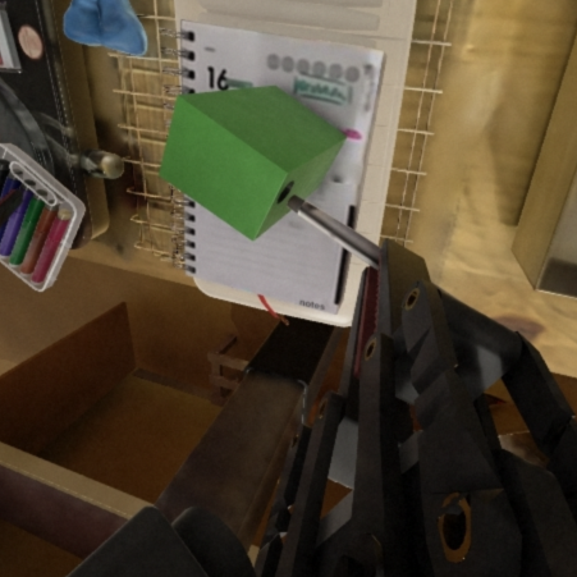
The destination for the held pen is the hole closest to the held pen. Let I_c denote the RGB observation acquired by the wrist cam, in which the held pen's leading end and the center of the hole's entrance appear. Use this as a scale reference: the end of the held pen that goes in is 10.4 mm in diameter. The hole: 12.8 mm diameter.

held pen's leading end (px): (290, 199)
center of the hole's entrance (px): (285, 192)
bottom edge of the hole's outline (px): (278, 202)
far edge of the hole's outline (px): (287, 194)
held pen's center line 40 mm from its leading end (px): (356, 243)
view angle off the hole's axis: 77.2 degrees
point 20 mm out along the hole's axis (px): (316, 214)
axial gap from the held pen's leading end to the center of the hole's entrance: 5.5 mm
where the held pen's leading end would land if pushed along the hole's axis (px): (281, 193)

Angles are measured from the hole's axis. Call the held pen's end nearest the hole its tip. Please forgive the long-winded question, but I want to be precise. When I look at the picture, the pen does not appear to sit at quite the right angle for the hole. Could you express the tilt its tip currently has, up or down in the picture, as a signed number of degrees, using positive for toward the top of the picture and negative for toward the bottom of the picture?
-1.6°

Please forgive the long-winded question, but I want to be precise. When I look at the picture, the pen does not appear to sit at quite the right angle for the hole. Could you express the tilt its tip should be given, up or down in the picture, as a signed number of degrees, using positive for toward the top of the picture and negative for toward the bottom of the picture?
+1.6°

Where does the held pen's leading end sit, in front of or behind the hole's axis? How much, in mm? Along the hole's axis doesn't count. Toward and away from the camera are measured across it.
Unclear from this view: somewhere between 13.0 mm in front and 0.0 mm. I'd look again from closer, or from another side.

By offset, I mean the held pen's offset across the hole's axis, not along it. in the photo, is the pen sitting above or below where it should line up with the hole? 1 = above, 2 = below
2

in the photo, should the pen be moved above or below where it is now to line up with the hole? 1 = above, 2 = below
1
